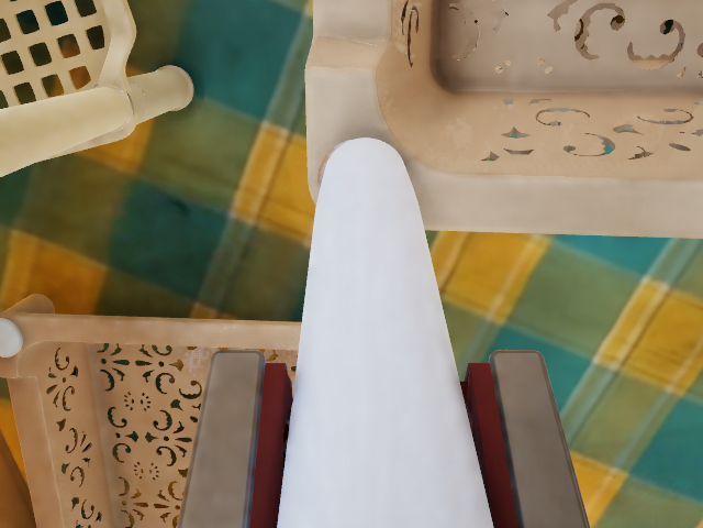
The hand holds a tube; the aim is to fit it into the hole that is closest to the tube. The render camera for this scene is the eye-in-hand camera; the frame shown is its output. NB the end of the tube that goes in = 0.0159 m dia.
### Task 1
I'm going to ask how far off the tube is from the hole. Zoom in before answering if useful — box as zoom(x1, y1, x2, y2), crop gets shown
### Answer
zoom(200, 70, 520, 390)
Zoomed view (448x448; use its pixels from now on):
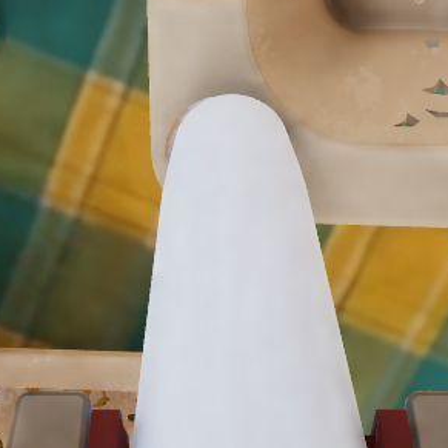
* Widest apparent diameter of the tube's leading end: 116 px
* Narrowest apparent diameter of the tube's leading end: 108 px
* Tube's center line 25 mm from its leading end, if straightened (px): (210, 200)
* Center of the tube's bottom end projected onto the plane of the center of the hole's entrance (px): (235, 138)
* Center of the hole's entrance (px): (223, 154)
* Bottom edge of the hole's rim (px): (223, 212)
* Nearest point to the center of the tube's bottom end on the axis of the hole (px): (218, 165)
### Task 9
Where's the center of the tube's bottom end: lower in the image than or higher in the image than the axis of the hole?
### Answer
Higher
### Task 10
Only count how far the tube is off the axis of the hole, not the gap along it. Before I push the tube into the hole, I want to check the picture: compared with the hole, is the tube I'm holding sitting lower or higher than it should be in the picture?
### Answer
higher
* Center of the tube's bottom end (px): (231, 148)
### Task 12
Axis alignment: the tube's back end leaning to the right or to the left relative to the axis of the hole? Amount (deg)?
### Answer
6° right
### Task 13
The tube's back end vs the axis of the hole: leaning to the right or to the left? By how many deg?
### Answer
6° right
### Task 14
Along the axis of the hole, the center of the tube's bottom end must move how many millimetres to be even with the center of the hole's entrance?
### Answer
Can't tell exactly from nearly end-on: roughly 4 to 19 mm. A side view would settle it.
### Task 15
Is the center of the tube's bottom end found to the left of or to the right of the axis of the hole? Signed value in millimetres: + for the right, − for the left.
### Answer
2
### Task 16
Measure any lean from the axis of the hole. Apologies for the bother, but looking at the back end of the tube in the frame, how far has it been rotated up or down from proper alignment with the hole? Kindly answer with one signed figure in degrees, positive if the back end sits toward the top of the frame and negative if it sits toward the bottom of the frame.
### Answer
-8°
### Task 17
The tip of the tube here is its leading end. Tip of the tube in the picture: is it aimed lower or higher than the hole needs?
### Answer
higher
